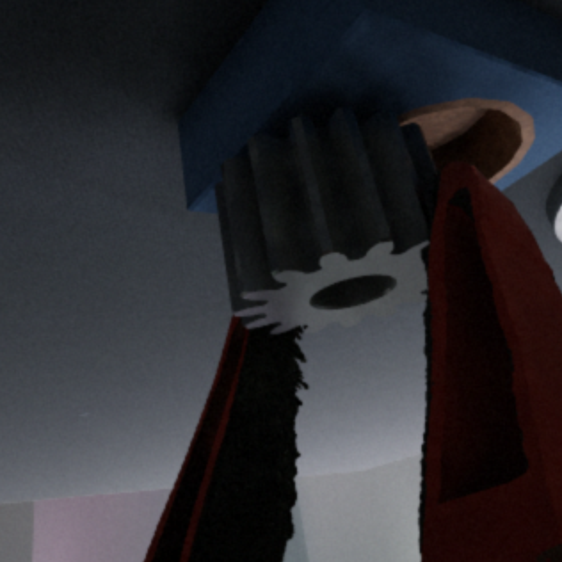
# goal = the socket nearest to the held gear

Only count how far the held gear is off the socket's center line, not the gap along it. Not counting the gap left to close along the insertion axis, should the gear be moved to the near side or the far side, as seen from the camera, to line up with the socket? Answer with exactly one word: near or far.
far
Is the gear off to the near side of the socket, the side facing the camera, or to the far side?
near
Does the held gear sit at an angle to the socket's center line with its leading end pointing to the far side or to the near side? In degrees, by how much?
1° to the near side
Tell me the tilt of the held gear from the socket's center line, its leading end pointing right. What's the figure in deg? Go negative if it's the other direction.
0
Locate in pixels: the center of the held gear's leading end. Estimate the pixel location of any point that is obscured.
(322, 170)
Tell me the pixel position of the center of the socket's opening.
(427, 166)
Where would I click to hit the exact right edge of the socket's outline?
(522, 137)
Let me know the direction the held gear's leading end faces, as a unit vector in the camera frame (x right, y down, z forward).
[-0.21, -0.82, 0.53]
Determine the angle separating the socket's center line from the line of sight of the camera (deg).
63
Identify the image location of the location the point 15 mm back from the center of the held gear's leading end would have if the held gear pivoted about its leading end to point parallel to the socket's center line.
(340, 240)
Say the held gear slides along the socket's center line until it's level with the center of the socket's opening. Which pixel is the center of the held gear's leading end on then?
(318, 155)
